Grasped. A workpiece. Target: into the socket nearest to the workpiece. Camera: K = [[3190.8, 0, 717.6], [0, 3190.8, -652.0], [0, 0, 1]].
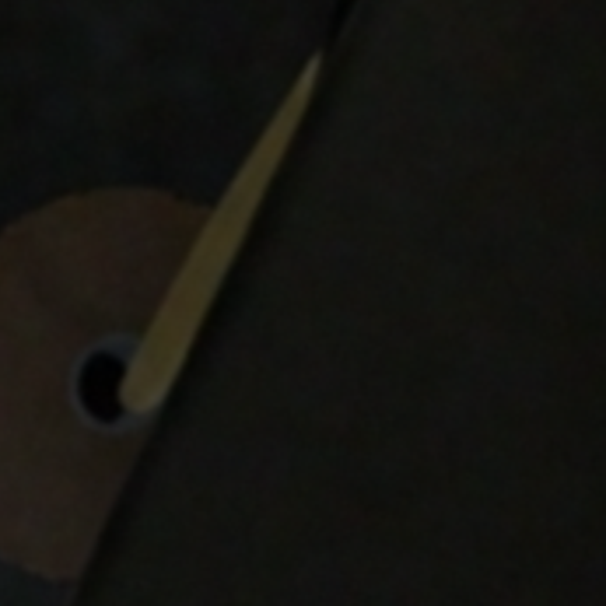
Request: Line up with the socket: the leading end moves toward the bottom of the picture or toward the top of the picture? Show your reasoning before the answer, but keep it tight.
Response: Leading end at [137, 393], socket at [117, 383]
Gap along the axis ≈ 3.1 mm
Pushed straight in, it lands at [135, 394]
Its miss has a component of 10.9 px toward the bottom of the picture
Scale that way ≈ 10.82 px/mm
Offset = 10.9 / 10.82 = 1.0 mm
Final answer: up

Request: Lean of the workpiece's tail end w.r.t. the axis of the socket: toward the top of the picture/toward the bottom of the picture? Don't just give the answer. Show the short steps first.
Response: Leading end at [137, 393]
50 mm back along its center line: [195, 314]
If it were straight, that would be at [192, 380]
The difference has a component of 66.7 px toward the top of the picture
At about 12.71 px/mm, that's 66.7 / 12.71 = 5.2 mm
Its tail end leans asin(5.2 / 50) = 6° that way, so its leading end points toward the bottom of the picture
Final answer: up

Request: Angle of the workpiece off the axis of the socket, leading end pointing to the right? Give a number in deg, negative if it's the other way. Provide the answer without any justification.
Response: 0

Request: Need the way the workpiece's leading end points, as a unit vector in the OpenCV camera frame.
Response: [-0.25, 0.42, 0.87]
